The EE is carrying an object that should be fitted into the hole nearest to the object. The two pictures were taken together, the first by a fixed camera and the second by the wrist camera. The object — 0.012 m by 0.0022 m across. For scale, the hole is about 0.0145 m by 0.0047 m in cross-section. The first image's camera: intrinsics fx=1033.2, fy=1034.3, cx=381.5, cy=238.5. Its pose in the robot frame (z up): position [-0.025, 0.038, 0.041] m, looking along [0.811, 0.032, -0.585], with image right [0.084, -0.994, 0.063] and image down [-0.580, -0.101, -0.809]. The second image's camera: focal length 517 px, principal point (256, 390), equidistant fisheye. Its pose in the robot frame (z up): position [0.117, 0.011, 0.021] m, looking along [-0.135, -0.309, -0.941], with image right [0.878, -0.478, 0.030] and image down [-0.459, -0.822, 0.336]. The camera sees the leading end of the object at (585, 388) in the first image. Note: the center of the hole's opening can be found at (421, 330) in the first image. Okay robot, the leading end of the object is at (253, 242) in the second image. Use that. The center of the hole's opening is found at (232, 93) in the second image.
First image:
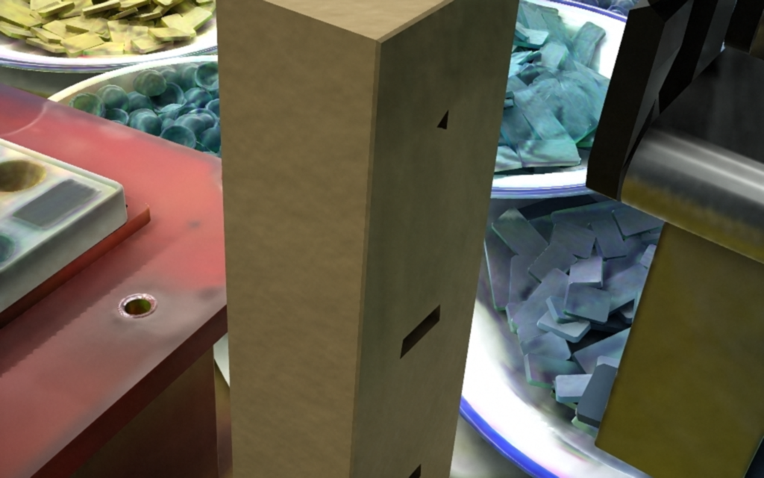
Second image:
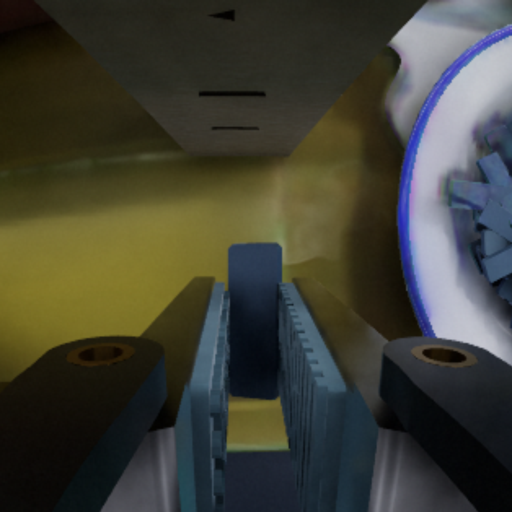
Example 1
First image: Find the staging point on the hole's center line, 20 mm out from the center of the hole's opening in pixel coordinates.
(511, 374)

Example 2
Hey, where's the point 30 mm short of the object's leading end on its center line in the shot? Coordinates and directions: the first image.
(748, 448)

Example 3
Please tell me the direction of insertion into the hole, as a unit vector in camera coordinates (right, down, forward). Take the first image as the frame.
[-0.83, -0.37, 0.42]

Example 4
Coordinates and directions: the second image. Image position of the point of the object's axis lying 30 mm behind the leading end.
(253, 379)

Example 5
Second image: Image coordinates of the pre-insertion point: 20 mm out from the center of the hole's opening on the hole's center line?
(230, 183)

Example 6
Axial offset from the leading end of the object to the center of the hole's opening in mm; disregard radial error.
32.7 mm

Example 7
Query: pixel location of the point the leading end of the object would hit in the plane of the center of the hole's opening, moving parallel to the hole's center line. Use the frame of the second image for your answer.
(256, 94)

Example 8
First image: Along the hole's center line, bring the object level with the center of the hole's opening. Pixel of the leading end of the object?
(434, 316)

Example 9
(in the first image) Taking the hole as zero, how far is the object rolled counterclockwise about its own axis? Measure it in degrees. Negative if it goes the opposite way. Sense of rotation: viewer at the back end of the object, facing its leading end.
+23

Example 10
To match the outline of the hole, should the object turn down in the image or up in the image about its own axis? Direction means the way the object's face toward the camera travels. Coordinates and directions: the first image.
up

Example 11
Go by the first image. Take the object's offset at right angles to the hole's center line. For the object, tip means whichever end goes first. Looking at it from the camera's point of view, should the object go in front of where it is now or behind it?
front

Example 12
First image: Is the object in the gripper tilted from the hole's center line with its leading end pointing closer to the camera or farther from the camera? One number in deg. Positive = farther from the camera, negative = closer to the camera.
+5

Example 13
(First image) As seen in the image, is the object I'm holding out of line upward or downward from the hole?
upward

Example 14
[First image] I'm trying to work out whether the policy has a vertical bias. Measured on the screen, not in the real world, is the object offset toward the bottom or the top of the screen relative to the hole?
Top

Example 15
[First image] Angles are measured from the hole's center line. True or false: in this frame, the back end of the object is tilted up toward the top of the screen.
True
